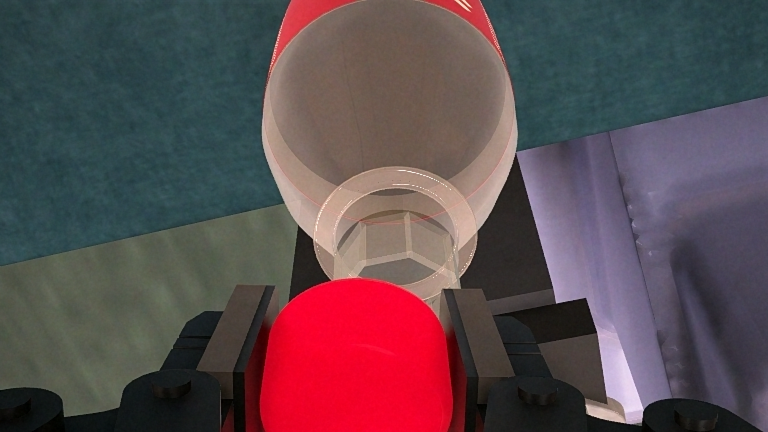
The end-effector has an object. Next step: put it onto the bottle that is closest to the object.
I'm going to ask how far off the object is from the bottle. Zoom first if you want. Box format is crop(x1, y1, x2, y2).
crop(190, 62, 560, 432)
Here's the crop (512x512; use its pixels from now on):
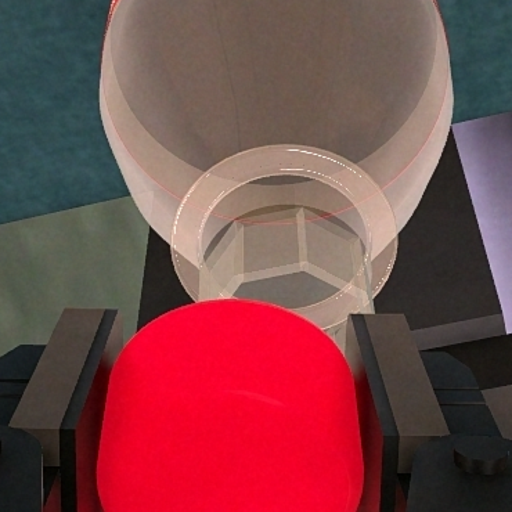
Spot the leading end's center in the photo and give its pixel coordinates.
(231, 390)
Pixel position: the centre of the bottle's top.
(289, 336)
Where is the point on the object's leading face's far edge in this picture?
(234, 479)
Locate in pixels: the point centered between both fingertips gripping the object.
(233, 403)
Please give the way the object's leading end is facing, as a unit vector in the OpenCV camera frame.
[-0.01, -0.55, 0.84]
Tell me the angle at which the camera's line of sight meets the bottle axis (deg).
38.0
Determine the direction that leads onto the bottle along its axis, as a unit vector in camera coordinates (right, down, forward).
[-0.01, -0.54, 0.84]
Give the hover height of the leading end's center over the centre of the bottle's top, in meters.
0.0146
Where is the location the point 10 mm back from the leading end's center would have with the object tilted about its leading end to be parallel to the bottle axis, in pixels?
(230, 448)
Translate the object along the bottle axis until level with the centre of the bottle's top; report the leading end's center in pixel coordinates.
(233, 316)
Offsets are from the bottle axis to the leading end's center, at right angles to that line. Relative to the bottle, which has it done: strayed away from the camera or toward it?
toward
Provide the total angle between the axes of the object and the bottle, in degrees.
0.8
